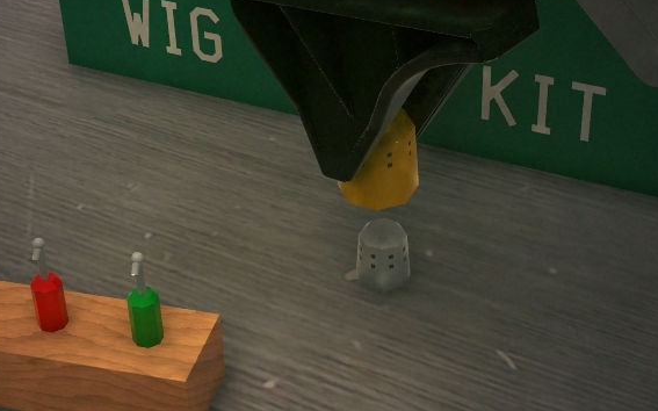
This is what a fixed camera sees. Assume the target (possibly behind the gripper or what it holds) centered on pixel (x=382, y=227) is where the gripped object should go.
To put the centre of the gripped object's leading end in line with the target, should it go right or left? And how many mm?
Right, 1.4 mm
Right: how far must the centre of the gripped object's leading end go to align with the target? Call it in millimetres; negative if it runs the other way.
1.4
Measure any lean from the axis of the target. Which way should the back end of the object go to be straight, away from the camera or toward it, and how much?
Away from the camera, 4 degrees.
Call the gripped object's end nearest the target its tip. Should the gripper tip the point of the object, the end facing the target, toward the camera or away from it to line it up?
Toward the camera
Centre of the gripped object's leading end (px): (378, 185)
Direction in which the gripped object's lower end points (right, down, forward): [0.06, 0.79, 0.61]
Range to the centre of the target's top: 46.8 cm
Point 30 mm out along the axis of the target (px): (382, 154)
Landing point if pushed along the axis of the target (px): (378, 229)
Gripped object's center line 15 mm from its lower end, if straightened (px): (377, 148)
